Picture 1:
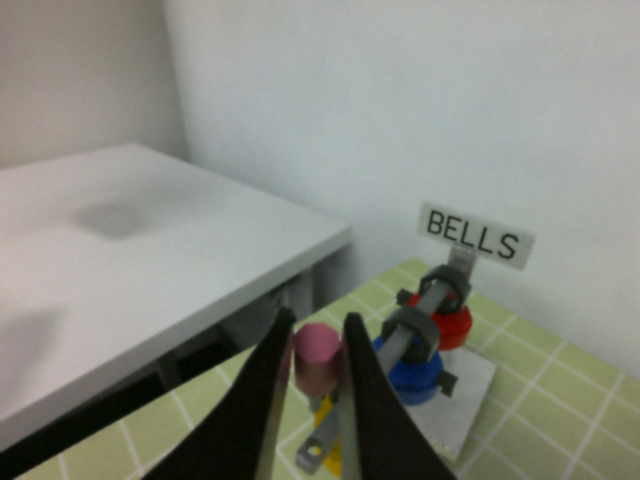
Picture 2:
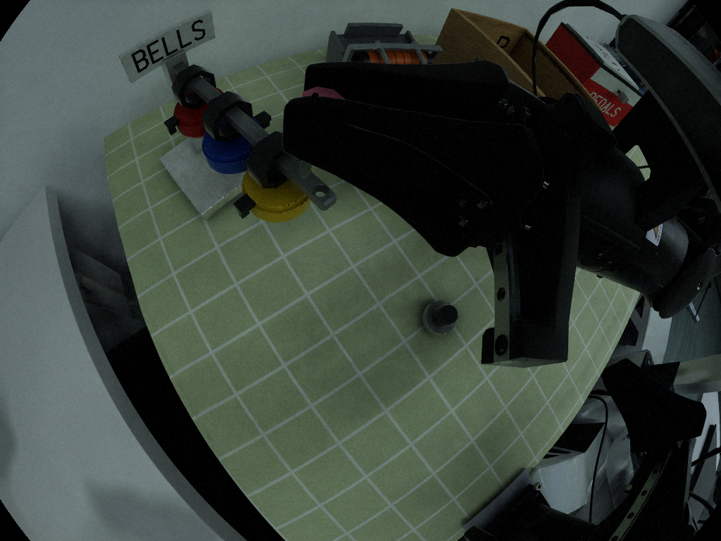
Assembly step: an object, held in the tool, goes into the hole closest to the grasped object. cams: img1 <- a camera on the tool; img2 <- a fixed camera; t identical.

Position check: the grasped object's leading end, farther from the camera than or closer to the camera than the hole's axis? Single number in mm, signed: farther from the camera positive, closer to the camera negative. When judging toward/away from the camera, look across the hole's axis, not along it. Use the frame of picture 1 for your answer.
8.9
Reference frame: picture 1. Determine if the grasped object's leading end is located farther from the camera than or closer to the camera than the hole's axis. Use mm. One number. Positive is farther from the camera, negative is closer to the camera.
8.9
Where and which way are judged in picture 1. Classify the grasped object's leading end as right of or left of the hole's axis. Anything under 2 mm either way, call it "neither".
neither
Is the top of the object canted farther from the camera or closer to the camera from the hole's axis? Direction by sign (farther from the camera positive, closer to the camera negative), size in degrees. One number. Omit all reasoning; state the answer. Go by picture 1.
-7
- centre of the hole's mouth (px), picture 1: (314, 446)
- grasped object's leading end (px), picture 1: (314, 411)
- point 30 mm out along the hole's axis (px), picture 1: (315, 399)
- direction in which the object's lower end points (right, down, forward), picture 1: [-0.02, 0.77, 0.63]
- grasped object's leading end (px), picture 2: (302, 177)
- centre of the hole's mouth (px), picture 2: (320, 190)
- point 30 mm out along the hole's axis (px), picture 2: (325, 151)
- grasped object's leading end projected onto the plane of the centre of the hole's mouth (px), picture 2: (302, 188)
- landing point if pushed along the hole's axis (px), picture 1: (314, 424)
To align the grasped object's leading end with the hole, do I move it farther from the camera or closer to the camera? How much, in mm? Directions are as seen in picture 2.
0.9 mm closer
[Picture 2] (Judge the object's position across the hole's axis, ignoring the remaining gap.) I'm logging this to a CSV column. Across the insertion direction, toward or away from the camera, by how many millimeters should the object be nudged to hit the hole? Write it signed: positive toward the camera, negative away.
0.9
